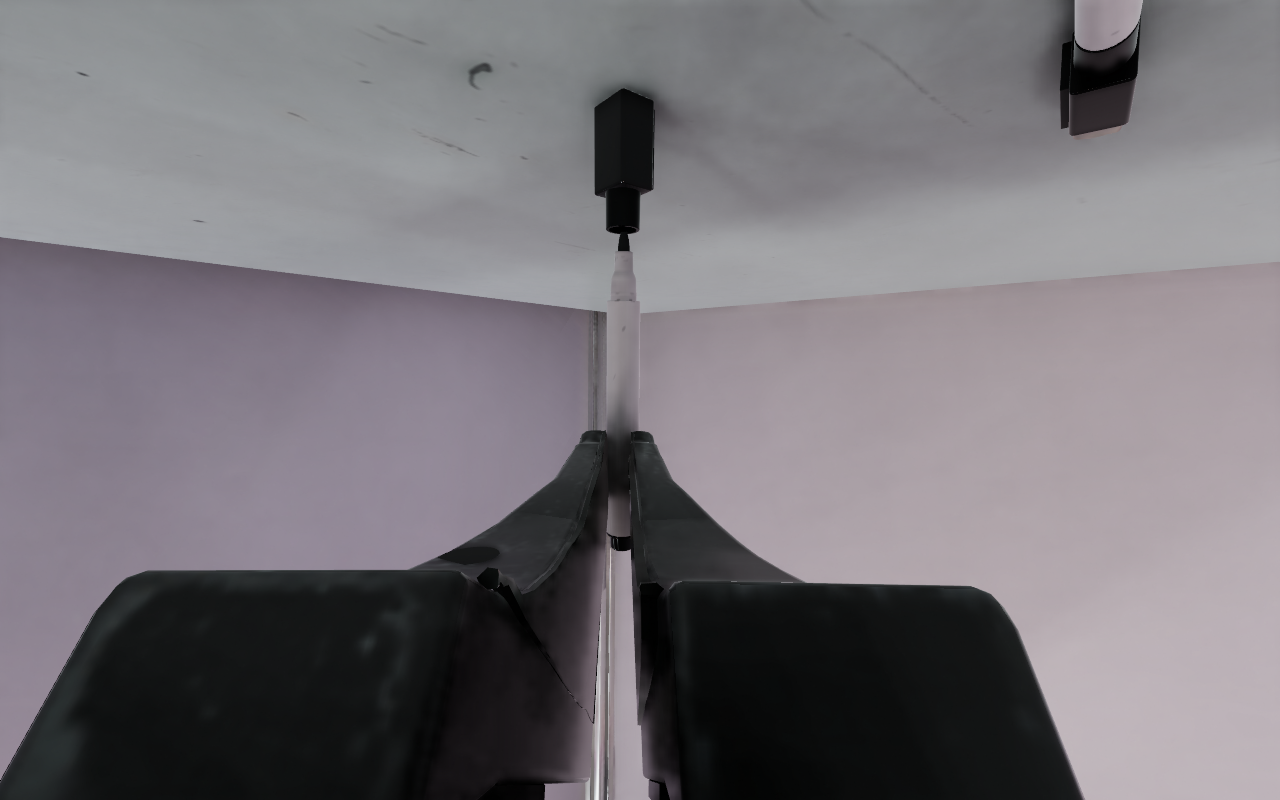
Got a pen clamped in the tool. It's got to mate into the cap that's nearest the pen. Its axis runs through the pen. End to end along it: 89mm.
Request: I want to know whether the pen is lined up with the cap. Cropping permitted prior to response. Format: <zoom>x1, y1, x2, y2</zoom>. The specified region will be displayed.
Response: <zoom>560, 190, 690, 320</zoom>
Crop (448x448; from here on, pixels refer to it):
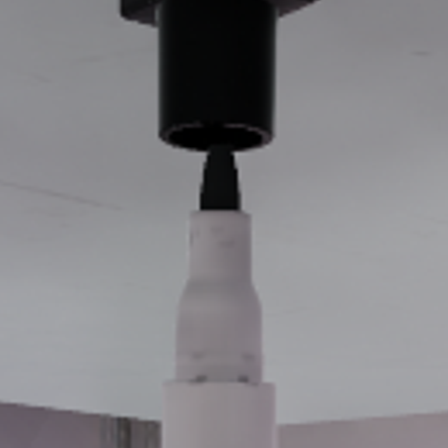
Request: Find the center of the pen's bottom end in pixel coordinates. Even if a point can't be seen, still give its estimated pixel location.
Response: (220, 143)
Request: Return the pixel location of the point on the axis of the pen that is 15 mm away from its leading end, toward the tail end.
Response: (219, 341)
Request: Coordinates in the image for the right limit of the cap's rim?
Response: (263, 138)
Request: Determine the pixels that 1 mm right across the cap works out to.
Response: 12.7
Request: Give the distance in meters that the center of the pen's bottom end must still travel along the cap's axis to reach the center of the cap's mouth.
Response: 0.001 m
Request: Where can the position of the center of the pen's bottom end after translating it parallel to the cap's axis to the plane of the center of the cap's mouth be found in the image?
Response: (220, 128)
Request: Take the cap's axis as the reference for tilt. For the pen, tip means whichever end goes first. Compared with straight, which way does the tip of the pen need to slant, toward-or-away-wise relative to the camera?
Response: Away from the camera
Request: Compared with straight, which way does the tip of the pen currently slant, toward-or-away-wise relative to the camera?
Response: Toward the camera
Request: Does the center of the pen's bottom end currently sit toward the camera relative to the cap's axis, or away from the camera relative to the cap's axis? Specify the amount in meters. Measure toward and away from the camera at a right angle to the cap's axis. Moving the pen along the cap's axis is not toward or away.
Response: 0.003 m toward
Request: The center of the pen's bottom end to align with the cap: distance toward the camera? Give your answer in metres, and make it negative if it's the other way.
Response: -0.003
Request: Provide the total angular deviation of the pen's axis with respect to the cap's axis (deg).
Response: 5.8
